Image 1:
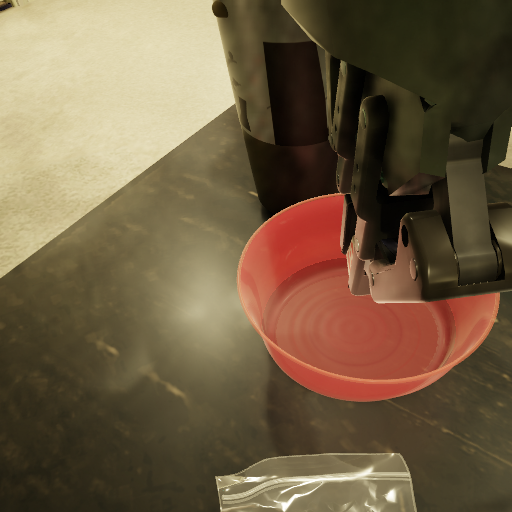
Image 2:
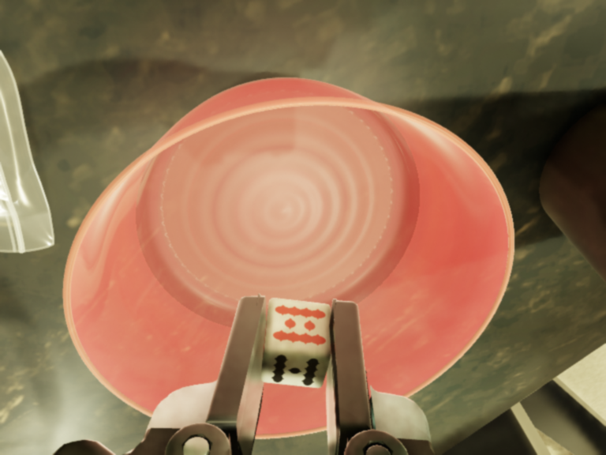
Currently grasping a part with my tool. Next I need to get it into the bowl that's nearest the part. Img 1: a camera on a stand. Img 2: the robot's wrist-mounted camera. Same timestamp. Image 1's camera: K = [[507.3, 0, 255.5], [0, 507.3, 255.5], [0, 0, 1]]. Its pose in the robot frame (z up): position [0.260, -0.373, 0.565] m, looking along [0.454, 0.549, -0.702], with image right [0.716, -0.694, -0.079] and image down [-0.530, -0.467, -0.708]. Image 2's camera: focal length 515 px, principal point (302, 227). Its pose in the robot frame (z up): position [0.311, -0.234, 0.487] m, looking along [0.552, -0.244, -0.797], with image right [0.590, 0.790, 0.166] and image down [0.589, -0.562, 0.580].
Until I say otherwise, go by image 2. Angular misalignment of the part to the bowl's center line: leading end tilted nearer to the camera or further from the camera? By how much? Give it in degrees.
nearer, 6 degrees
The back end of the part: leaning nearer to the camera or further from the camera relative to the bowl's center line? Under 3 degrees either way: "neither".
further
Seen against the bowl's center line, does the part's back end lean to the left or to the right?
left
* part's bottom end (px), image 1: (364, 268)
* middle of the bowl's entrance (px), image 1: (362, 270)
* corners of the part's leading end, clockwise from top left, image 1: (345, 253), (378, 255), (383, 284), (349, 282)
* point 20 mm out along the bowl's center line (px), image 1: (366, 239)
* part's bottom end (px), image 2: (297, 317)
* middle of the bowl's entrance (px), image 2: (301, 308)
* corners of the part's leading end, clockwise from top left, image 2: (269, 295), (332, 302), (322, 337), (264, 331)
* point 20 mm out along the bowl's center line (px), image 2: (315, 368)
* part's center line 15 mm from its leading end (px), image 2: (294, 367)
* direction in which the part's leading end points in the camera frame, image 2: [0.04, -0.69, 0.72]
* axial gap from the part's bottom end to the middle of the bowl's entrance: 0.0030 m
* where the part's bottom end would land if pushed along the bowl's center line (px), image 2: (295, 309)
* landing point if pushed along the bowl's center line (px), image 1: (363, 273)
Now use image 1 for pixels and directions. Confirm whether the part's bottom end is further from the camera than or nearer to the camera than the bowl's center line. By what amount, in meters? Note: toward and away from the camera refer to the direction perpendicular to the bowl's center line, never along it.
nearer, 0.0017 m
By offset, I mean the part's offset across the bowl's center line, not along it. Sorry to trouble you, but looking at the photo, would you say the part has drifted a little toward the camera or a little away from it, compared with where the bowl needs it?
toward
